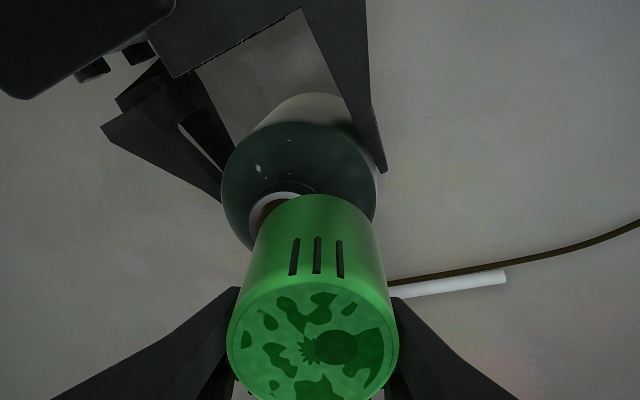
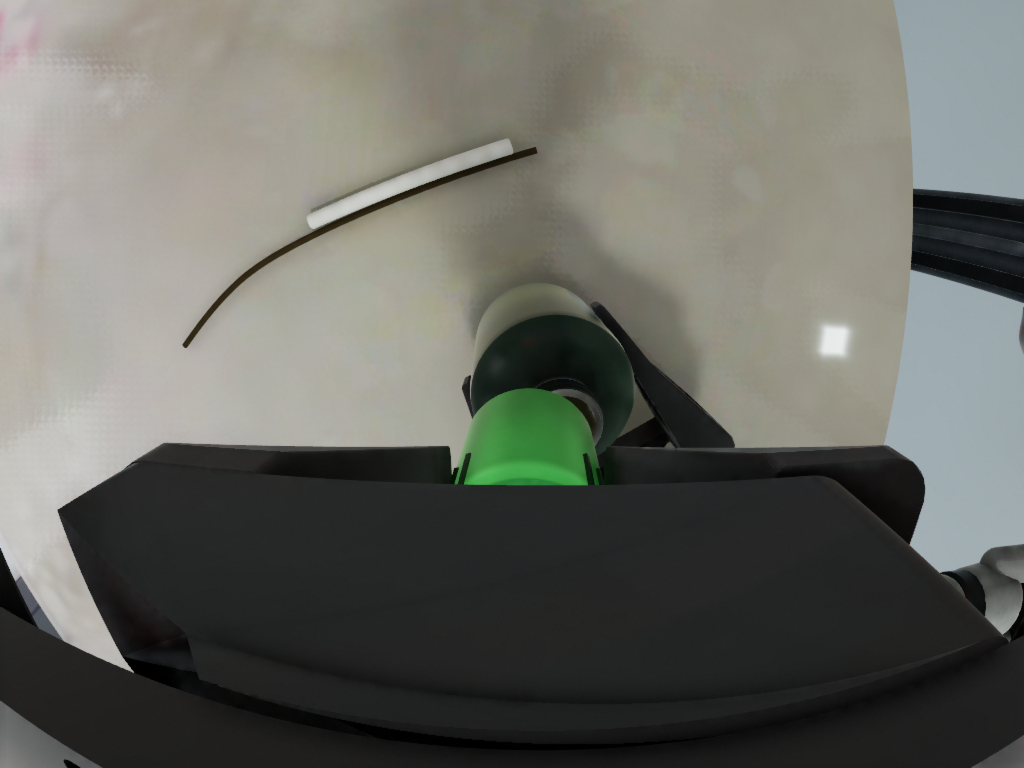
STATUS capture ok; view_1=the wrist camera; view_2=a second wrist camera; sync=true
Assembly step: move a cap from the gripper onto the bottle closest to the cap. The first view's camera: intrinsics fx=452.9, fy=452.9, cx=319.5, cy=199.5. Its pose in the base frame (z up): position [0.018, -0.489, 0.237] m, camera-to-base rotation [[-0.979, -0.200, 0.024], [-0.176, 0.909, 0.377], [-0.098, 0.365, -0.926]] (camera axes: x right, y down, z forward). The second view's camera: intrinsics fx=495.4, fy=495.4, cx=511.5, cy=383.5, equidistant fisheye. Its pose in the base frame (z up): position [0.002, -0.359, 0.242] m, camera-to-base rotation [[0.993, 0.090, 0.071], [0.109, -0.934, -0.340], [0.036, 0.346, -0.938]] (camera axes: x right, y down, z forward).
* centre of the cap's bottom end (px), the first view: (317, 249)
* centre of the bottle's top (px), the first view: (285, 228)
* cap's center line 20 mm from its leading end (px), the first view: (315, 286)
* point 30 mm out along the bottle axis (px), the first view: (266, 276)
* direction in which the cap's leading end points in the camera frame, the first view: [0.02, -0.37, 0.93]
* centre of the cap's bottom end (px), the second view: (529, 447)
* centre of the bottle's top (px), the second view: (564, 428)
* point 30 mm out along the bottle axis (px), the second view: (579, 478)
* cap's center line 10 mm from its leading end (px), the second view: (528, 464)
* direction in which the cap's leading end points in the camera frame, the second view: [0.05, -0.34, 0.94]
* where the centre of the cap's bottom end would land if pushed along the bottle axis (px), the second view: (526, 429)
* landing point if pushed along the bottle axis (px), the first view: (321, 232)
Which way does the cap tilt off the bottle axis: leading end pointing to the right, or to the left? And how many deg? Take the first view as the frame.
left, 4.6°
